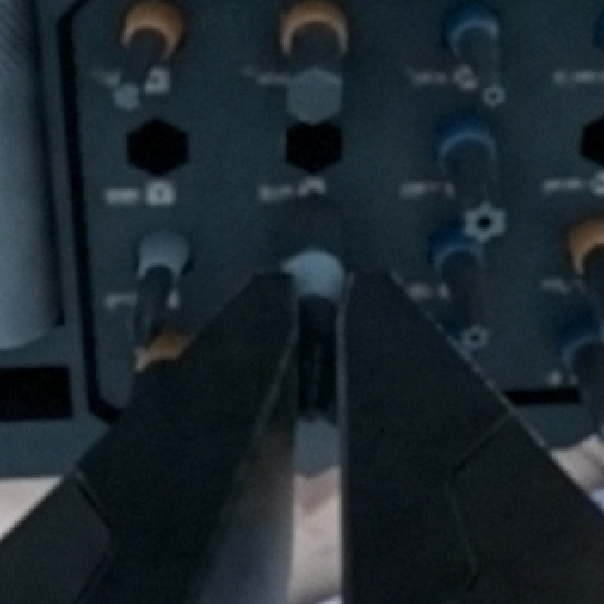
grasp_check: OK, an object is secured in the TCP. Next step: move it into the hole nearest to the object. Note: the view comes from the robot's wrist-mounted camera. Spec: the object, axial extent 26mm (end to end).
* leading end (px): (313, 213)
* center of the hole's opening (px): (313, 145)
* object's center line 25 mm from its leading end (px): (311, 408)
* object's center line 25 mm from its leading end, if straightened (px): (310, 404)
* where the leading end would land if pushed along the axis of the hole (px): (314, 167)
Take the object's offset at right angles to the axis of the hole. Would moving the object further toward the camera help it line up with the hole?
Yes
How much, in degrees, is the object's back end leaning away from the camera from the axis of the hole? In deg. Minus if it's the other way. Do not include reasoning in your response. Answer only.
1
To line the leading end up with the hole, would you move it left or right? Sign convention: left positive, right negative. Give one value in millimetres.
0.1
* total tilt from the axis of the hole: 1°
